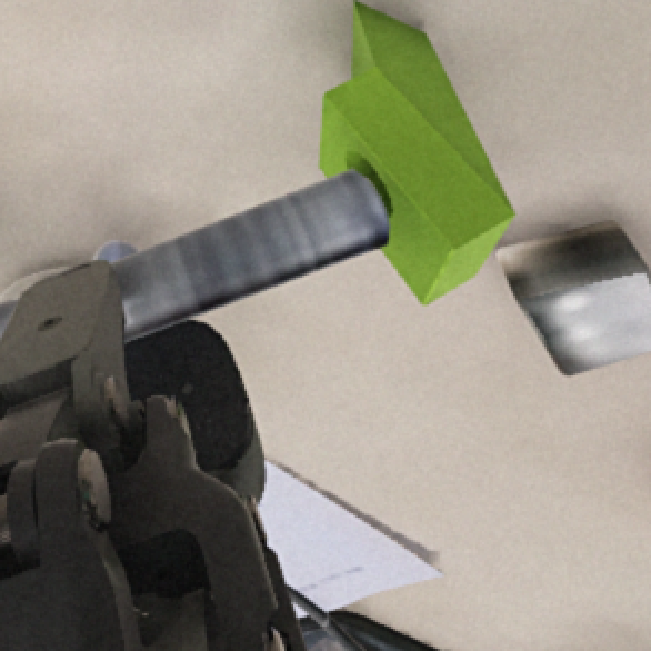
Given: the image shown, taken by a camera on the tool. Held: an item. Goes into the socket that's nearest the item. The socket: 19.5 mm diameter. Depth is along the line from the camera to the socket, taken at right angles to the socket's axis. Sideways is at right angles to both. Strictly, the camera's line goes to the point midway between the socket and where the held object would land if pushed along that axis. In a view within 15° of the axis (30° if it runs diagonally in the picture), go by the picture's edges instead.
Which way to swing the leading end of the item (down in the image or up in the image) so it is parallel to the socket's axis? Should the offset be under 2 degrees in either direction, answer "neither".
up
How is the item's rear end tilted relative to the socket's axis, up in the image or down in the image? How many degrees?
8 degrees up
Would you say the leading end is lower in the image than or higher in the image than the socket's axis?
lower
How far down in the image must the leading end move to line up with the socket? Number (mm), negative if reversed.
-5.0
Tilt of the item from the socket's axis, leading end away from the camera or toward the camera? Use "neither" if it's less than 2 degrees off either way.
toward
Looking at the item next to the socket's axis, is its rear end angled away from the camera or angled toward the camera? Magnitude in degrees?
4 degrees away
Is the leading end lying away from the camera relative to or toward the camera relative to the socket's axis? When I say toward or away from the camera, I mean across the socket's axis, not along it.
toward
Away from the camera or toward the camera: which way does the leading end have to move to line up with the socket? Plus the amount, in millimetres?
12.6 mm away
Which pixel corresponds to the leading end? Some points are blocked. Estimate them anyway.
(375, 203)
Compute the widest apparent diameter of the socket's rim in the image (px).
79
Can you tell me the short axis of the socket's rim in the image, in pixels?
25
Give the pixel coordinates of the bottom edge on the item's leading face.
(392, 239)
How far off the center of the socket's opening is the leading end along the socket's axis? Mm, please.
5.6 mm
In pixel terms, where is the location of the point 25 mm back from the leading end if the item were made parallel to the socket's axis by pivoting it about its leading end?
(285, 253)
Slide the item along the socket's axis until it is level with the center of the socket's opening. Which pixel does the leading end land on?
(394, 192)
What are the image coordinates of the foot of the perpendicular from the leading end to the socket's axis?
(350, 193)
